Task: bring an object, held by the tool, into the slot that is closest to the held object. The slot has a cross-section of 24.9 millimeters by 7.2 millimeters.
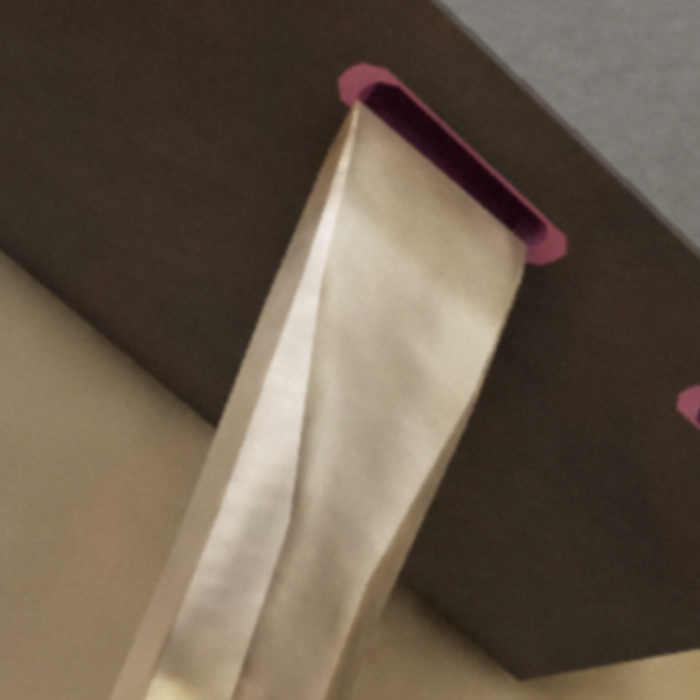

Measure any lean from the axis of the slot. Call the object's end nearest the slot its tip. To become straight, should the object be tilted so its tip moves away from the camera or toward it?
It should be tilted so its tip moves toward the camera.

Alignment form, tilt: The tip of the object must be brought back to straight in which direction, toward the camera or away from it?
The tip must be brought back 11° toward the camera.

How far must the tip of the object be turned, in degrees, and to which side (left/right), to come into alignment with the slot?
6 degrees, right

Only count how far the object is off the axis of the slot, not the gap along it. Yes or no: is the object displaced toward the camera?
Yes

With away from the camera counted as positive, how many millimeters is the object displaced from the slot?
-2.9 mm
